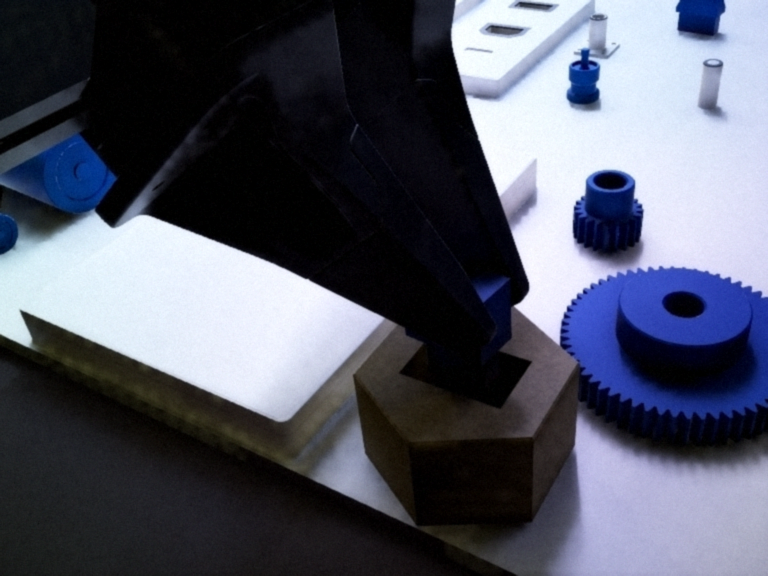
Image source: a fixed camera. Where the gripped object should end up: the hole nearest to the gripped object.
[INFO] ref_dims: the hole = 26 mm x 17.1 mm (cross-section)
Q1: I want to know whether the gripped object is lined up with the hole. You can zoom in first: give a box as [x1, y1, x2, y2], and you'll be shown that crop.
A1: [320, 230, 580, 490]
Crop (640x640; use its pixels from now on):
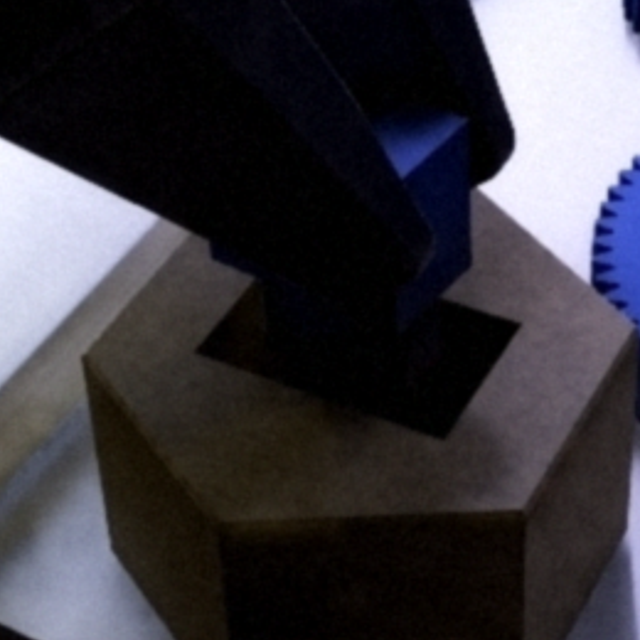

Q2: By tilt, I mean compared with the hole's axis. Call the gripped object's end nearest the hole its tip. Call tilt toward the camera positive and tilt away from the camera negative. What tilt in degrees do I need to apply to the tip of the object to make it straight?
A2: -2°

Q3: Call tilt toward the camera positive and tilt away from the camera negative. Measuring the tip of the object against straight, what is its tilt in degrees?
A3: +2°

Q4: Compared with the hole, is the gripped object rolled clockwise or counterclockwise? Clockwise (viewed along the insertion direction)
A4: Clockwise

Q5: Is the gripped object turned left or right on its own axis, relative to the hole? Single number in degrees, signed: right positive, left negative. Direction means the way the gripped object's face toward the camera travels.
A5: -8

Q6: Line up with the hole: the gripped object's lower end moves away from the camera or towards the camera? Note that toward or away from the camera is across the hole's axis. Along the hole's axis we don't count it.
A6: Away

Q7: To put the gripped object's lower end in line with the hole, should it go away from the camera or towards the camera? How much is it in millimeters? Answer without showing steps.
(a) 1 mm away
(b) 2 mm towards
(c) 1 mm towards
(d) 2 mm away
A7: d

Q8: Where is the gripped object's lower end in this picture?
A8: [346, 347]

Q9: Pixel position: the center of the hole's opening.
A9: [357, 338]

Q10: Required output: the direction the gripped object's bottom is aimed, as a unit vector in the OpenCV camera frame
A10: [0.11, 0.82, 0.56]

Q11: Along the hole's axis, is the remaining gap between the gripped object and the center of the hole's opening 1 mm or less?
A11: Yes

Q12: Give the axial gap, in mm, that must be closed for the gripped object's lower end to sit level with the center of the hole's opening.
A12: 1 mm

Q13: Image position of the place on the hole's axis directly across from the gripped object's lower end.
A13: [357, 333]

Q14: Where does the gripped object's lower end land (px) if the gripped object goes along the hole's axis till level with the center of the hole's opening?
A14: [346, 352]
